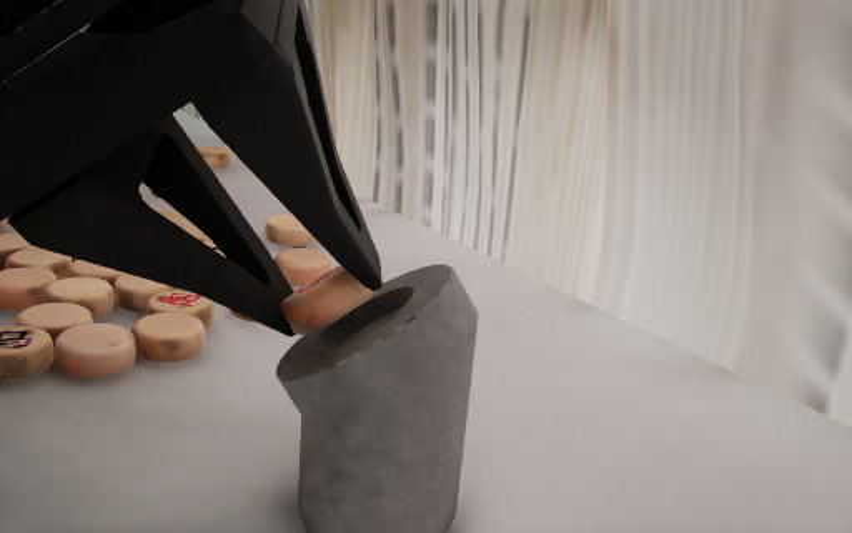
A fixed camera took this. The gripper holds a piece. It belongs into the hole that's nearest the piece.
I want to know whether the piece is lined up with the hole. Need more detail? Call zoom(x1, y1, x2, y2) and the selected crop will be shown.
zoom(210, 200, 430, 420)
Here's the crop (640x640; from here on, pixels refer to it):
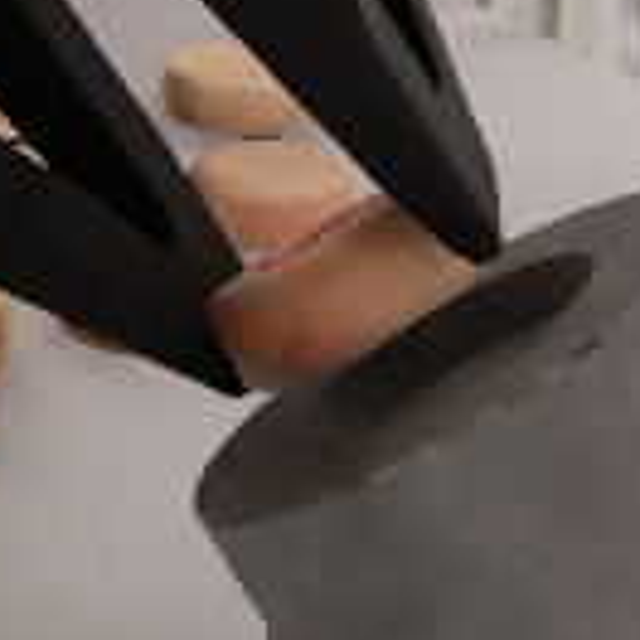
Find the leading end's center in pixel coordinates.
(379, 326)
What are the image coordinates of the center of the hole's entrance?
(448, 344)
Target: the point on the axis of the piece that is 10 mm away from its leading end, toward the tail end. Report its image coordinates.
(324, 233)
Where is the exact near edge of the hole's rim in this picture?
(472, 379)
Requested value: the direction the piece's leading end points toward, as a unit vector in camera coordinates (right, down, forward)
[0.50, 0.86, 0.12]
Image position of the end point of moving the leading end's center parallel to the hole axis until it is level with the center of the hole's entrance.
(401, 362)
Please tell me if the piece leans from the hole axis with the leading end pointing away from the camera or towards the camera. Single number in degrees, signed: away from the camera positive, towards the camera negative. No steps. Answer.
-5.9
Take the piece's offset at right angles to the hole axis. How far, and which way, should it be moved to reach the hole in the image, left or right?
4.5 mm right
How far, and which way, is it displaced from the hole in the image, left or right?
4.5 mm left
